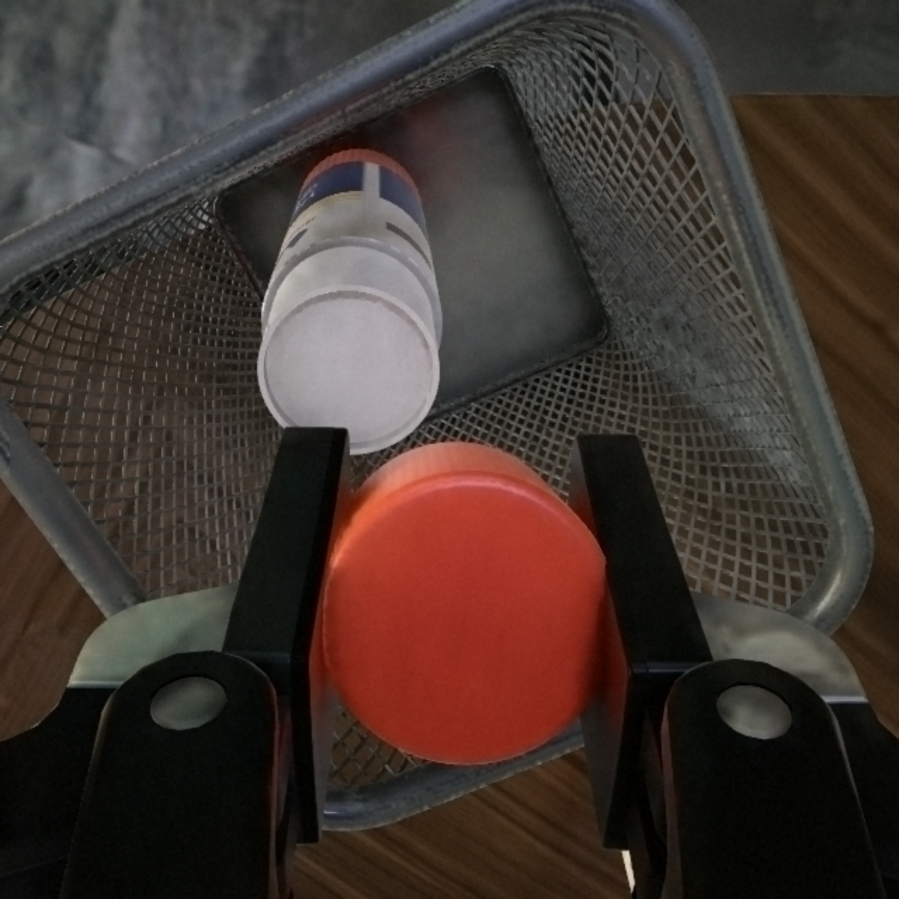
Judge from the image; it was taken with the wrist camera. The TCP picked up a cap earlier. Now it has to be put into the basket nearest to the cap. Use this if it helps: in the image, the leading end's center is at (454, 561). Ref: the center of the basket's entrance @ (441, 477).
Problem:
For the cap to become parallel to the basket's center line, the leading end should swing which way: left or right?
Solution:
right

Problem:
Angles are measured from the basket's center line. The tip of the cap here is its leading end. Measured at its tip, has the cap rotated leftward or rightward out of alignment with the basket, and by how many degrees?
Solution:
Leftward, 2°

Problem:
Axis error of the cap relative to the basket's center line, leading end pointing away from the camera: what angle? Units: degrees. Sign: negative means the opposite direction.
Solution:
20

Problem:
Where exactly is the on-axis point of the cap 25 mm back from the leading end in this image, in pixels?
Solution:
(469, 621)

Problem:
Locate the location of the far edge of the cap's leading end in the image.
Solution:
(464, 677)

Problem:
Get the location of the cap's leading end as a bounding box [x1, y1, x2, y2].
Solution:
[334, 442, 573, 677]

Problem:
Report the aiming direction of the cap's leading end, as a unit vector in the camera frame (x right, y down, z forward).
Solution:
[-0.05, -0.10, 0.99]

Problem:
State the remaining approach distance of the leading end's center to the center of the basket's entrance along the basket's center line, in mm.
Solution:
20.2 mm

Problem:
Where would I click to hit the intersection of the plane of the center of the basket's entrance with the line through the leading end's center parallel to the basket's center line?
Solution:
(447, 478)
